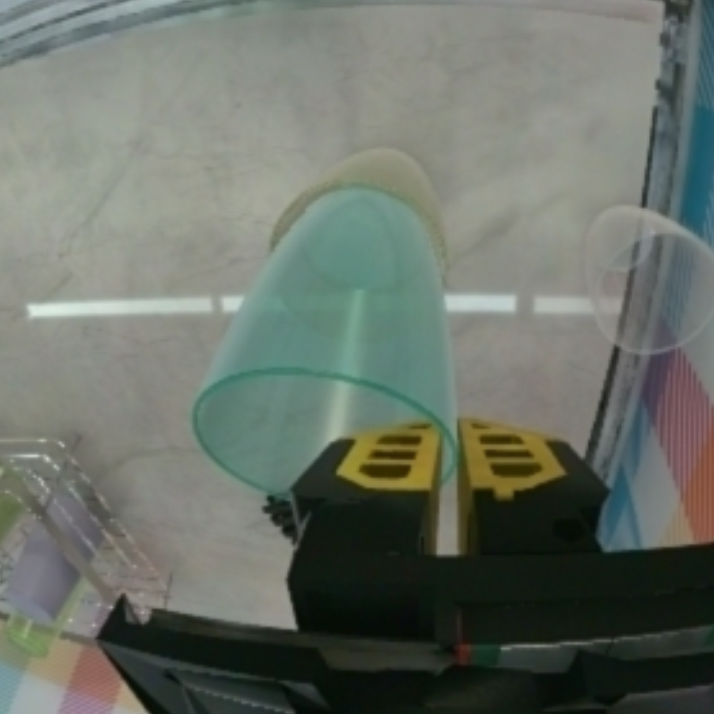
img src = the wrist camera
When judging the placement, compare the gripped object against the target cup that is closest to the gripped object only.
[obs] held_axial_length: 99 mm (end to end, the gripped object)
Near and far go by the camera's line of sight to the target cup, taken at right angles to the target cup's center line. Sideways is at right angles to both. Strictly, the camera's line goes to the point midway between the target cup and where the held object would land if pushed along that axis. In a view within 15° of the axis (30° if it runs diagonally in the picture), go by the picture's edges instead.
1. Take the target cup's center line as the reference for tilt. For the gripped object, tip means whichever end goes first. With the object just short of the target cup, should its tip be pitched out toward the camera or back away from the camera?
Back away from the camera

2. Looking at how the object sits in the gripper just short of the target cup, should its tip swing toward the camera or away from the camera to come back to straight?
Its tip should swing 15° away from the camera.

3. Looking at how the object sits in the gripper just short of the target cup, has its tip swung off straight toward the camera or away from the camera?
Its tip has swung 15° toward the camera.

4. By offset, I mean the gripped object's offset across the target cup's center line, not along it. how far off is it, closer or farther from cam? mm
closer, 18 mm

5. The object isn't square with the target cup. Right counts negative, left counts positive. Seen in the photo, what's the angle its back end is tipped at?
-5°
